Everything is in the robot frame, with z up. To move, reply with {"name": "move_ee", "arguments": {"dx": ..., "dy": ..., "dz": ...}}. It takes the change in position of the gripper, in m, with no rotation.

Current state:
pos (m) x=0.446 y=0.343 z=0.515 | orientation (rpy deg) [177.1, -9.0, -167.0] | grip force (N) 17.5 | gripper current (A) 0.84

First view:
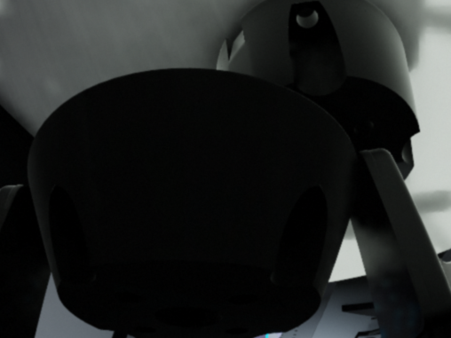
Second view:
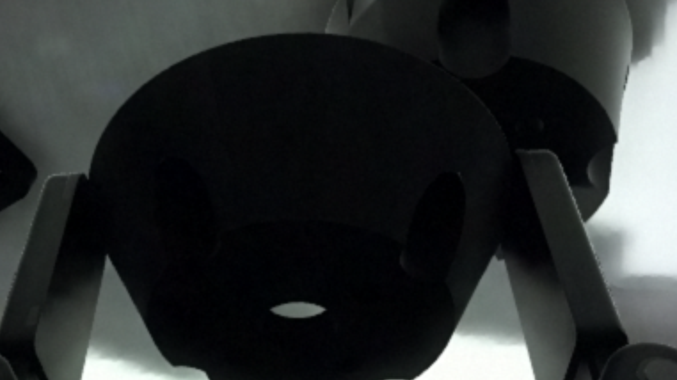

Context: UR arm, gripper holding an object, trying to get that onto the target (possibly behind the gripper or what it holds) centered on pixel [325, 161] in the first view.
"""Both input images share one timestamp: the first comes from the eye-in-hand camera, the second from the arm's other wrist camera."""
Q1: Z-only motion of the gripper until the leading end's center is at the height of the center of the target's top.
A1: {"name": "move_ee", "arguments": {"dx": 0.000, "dy": 0.000, "dz": -0.015}}
